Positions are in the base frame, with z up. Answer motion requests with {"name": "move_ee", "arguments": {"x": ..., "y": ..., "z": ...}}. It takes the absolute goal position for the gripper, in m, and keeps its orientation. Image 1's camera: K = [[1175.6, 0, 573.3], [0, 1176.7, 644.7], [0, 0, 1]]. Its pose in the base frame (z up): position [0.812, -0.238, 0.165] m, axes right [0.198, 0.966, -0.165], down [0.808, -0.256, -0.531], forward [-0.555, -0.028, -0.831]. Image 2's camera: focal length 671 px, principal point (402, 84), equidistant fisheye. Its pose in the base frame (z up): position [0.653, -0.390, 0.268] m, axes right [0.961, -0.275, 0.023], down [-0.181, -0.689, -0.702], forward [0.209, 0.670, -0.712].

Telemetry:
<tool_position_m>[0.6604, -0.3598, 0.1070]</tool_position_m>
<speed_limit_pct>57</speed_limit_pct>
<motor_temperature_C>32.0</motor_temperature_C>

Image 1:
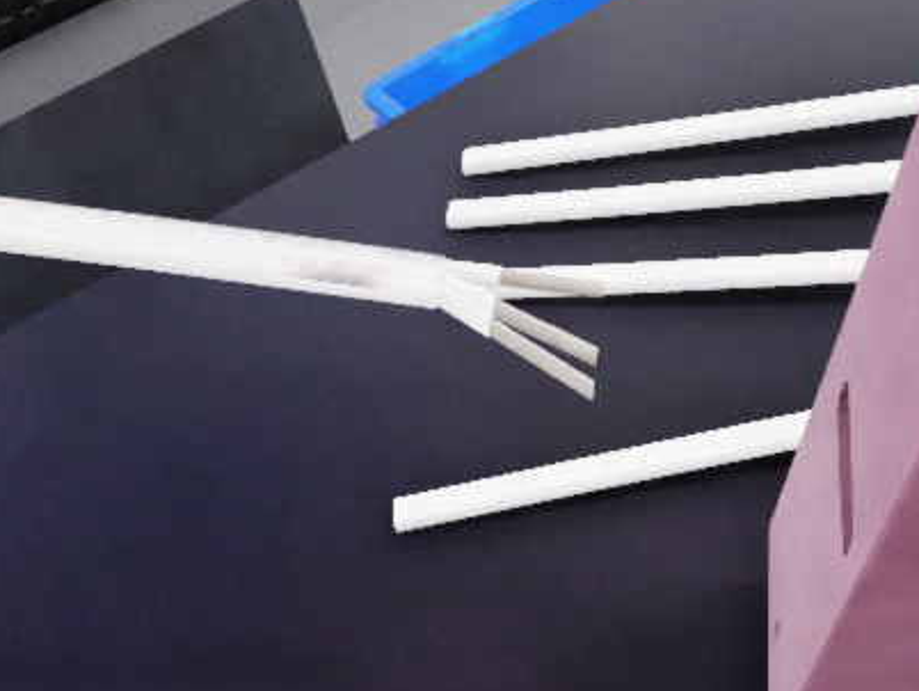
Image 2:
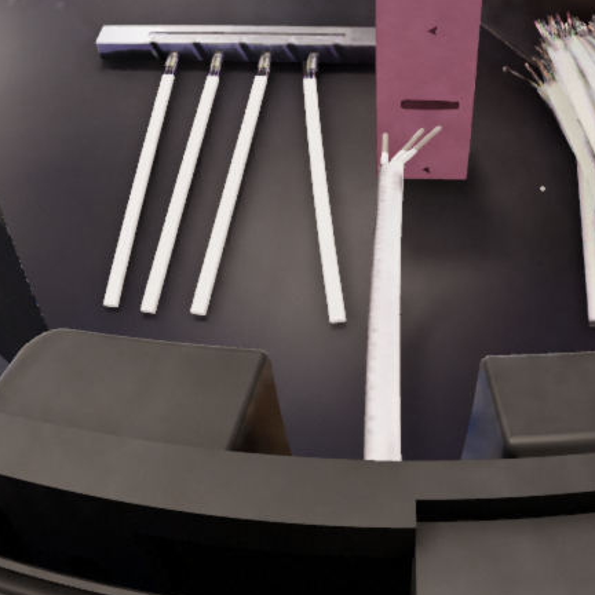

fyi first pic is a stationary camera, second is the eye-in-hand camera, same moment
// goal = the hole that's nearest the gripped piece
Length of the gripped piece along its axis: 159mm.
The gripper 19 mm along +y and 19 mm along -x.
{"name": "move_ee", "arguments": {"x": 0.6414, "y": -0.3408, "z": 0.1070}}
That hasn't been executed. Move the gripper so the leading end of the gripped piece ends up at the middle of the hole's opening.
{"name": "move_ee", "arguments": {"x": 0.6763, "y": -0.3352, "z": 0.0921}}
